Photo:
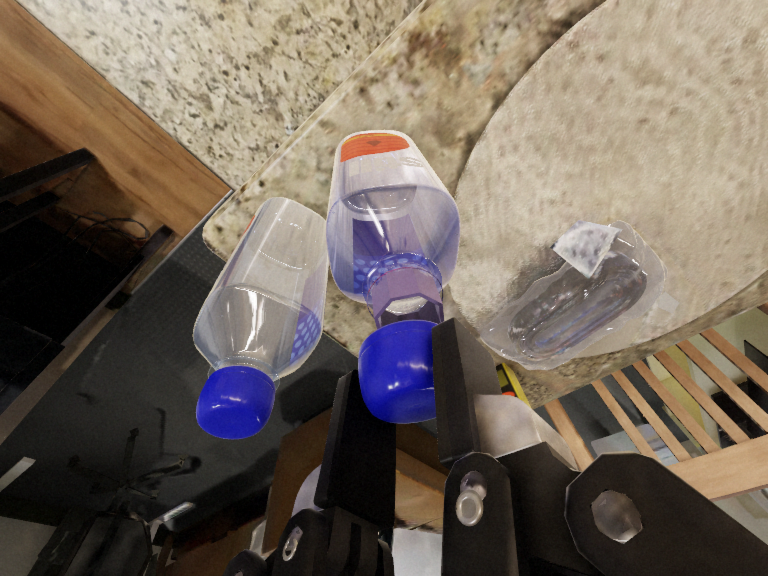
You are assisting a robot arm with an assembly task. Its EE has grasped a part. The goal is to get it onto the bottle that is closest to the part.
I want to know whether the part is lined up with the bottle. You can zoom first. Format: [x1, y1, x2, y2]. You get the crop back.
[290, 230, 490, 430]
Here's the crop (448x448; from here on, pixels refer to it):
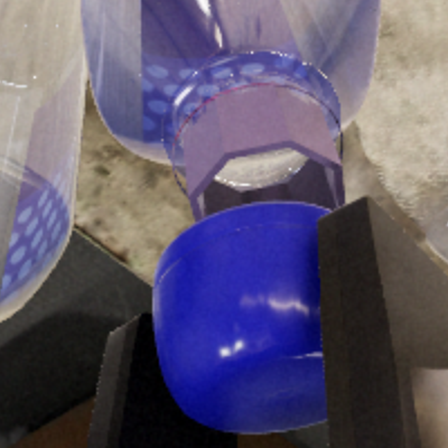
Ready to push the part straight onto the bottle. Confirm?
Not yet. Swing the part's back end 10.5° closer to the camera, pivoting on its leading end. Move the part 0.33 cm right and 0.10 cm farther from the camera. Then push it straight on.
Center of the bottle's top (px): (269, 205)
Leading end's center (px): (258, 261)
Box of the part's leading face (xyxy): [153, 196, 361, 314]
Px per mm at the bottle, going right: 6.2
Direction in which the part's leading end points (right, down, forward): [-0.12, -0.73, 0.68]
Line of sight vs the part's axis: 58.2°
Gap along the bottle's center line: 1.24 cm
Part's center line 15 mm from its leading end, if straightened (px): (274, 346)
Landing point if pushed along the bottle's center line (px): (247, 204)
